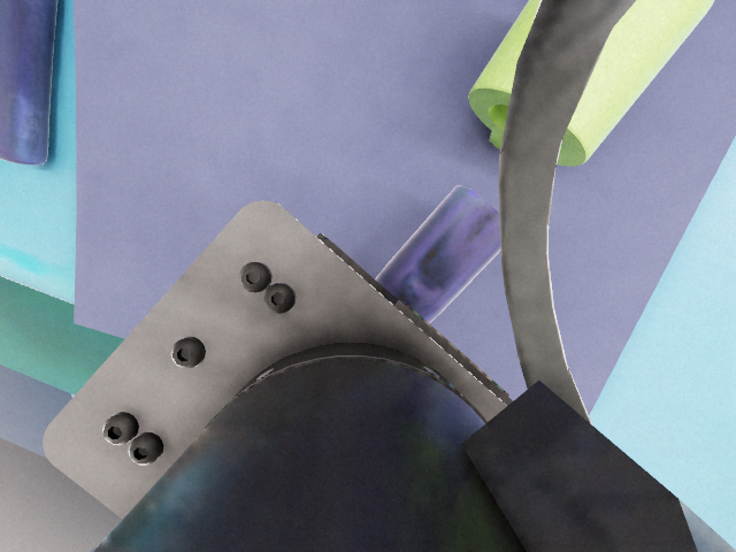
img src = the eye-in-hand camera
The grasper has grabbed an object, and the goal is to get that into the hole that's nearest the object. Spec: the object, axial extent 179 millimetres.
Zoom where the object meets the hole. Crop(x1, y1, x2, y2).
crop(386, 30, 736, 380)
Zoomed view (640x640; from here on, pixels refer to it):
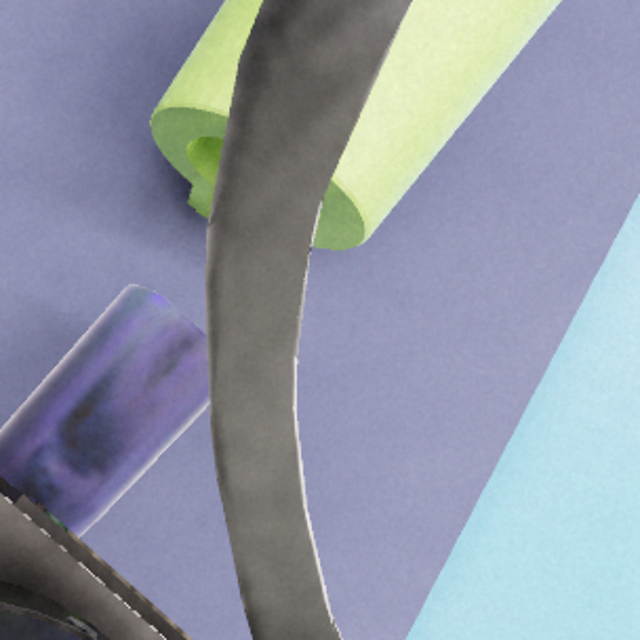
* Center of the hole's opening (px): (250, 183)
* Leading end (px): (181, 328)
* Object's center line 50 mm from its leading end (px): (40, 482)
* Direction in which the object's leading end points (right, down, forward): [0.65, -0.74, -0.19]
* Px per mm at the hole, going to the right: 4.4
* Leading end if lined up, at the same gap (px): (155, 314)
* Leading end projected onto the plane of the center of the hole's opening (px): (282, 193)
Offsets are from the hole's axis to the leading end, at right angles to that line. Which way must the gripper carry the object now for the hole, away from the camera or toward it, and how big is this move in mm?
Away from the camera, 4.7 mm.
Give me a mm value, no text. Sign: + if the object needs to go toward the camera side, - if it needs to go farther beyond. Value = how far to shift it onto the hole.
-4.7
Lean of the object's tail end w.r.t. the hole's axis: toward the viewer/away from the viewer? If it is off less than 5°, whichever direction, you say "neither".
Toward
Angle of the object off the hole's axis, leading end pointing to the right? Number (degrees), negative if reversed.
6
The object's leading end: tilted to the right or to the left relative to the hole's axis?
Right
